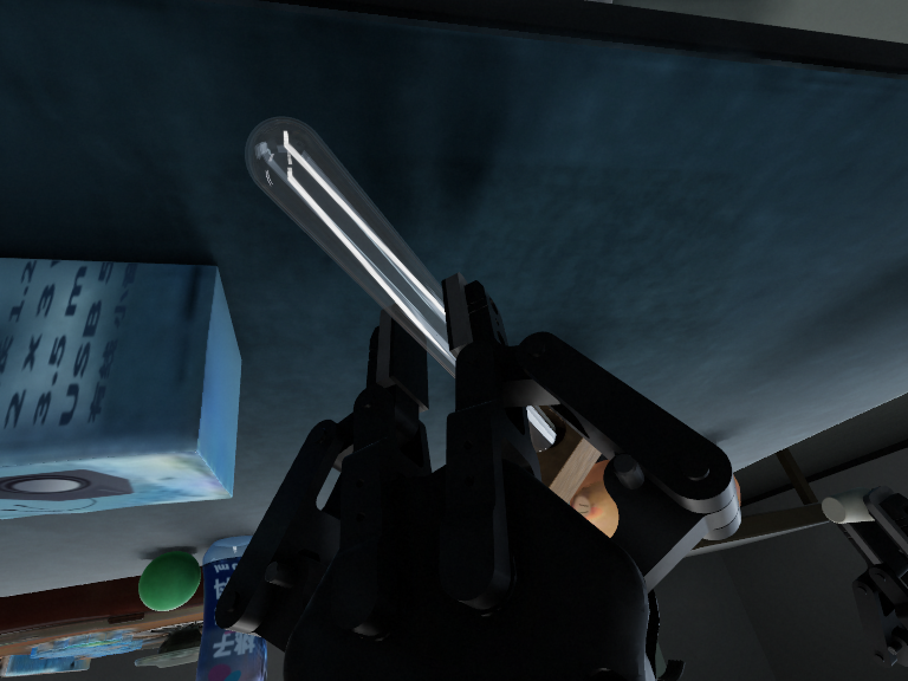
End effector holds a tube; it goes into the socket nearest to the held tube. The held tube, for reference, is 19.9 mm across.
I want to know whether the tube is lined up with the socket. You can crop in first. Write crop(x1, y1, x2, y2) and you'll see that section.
crop(490, 380, 610, 500)
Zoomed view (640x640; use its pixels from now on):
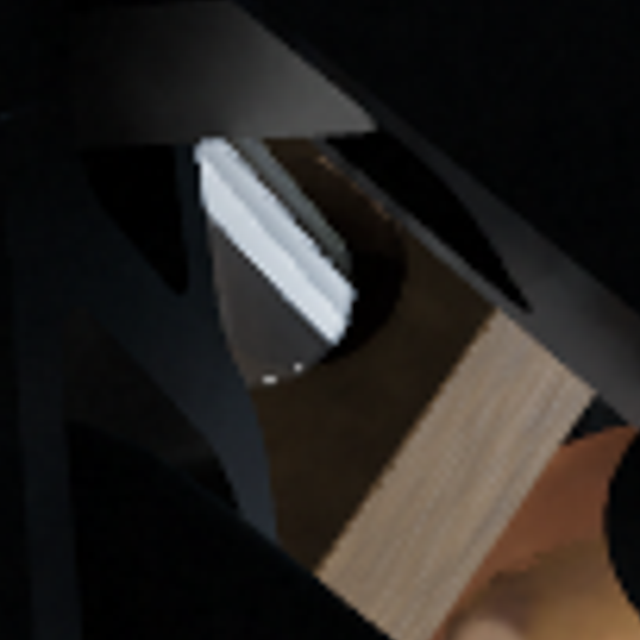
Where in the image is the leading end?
(259, 294)
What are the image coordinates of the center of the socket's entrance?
(297, 260)
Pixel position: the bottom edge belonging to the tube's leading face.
(264, 387)
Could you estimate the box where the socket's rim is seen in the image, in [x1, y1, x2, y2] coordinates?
[192, 157, 406, 367]
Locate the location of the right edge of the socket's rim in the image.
(405, 248)
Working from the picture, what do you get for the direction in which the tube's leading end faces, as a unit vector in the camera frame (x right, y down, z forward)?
[0.46, 0.51, 0.73]
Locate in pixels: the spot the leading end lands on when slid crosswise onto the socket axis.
(269, 223)
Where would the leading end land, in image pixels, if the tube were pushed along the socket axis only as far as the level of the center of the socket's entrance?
(288, 328)
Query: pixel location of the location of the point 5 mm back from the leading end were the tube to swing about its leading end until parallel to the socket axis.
(249, 281)
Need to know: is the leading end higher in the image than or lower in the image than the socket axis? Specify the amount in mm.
lower, 7 mm
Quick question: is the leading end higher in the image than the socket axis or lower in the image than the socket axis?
lower
